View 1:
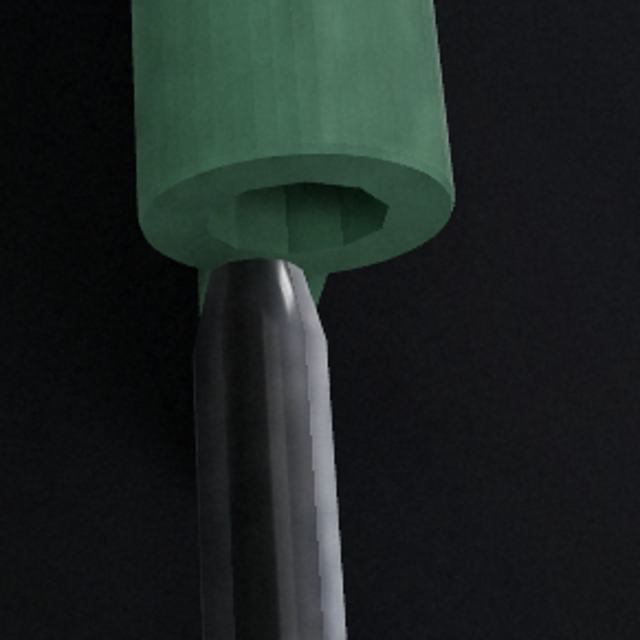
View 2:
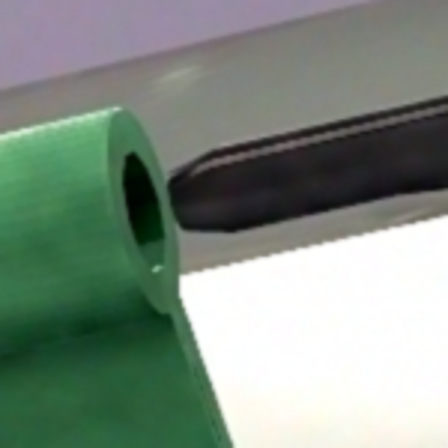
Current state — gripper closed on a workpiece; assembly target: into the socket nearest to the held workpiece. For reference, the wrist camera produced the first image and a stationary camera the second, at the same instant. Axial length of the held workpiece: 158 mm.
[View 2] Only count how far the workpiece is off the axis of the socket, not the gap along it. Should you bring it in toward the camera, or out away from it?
Out away from it
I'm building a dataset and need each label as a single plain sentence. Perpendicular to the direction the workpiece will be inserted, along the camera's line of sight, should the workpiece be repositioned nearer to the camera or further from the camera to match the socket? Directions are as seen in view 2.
It should be repositioned further from the camera.
